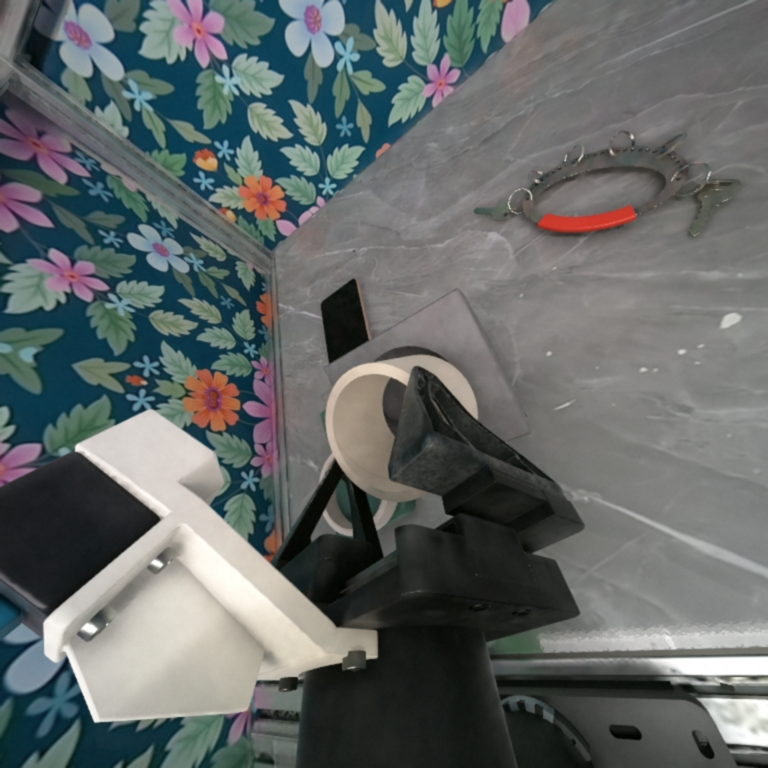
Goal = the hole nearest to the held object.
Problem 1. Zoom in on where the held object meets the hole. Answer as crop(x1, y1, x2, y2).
crop(350, 310, 570, 530)
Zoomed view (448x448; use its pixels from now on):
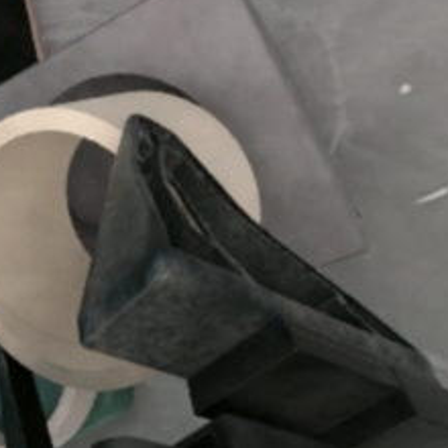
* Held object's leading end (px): (146, 202)
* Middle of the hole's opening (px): (123, 182)
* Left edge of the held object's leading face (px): (53, 186)
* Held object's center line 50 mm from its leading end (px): (74, 243)
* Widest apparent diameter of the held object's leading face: 226 px
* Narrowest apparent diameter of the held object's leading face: 198 px
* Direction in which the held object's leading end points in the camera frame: [0.52, -0.16, 0.84]
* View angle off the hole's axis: 21.4 degrees
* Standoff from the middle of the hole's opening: 12.1 mm
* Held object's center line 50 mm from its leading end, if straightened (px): (109, 257)
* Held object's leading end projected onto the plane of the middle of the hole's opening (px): (152, 192)
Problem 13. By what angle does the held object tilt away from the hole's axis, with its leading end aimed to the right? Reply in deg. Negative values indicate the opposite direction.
12.6
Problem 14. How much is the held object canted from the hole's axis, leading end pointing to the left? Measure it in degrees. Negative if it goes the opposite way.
-12.6
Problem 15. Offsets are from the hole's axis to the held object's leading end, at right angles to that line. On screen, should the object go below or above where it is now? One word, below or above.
above
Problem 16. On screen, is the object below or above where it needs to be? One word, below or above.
below
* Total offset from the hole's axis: 11.9 mm
